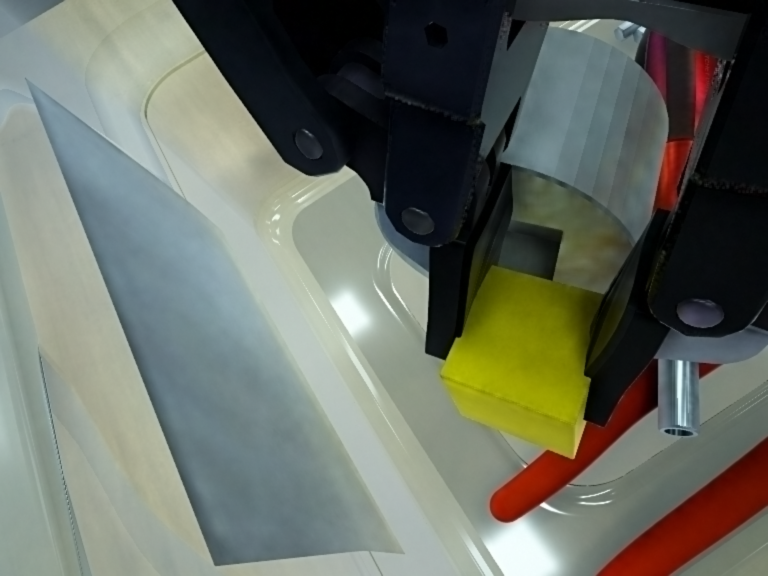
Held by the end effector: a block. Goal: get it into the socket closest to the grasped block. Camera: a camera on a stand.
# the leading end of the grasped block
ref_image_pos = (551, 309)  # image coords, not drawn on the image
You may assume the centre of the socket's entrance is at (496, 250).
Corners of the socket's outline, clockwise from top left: (436, 204), (563, 230), (550, 292), (444, 266)
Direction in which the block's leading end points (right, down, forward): [0.43, -0.83, 0.34]
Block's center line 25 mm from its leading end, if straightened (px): (521, 423)
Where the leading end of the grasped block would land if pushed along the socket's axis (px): (563, 267)
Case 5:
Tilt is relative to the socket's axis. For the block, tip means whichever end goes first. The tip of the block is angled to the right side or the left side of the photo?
It is angled to the right side.
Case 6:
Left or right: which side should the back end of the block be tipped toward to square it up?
Right
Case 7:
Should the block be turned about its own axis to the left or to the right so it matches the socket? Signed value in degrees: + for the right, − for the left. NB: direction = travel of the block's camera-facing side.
7
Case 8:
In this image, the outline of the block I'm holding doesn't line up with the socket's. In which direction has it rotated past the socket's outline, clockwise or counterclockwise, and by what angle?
Counterclockwise, 7°.
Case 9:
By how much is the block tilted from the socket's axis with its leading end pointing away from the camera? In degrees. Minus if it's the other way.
-1
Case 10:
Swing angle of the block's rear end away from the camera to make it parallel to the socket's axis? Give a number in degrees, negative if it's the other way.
-1
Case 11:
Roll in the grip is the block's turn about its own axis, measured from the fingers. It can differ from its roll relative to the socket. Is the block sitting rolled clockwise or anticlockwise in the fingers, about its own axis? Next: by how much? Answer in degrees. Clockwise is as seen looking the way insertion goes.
Anticlockwise, 9°
